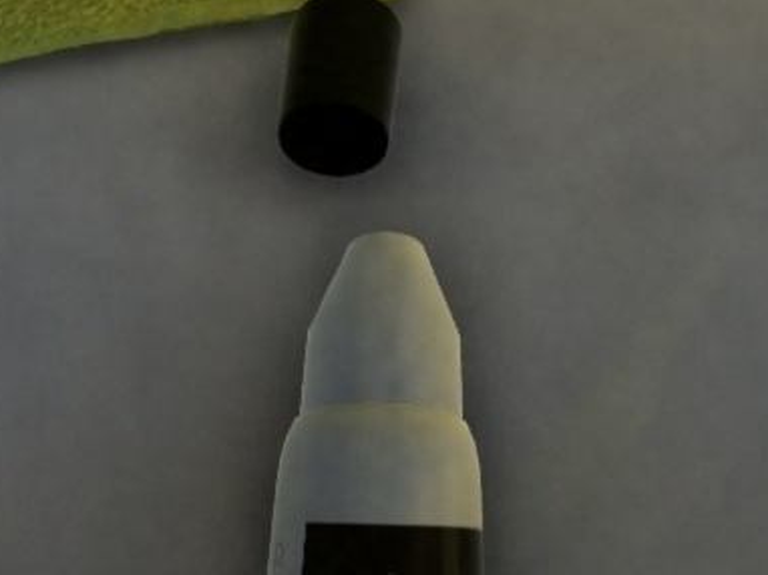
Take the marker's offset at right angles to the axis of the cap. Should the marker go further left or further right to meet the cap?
left
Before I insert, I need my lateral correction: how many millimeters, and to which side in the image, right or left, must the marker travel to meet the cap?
7.2 mm, left
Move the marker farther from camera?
Yes
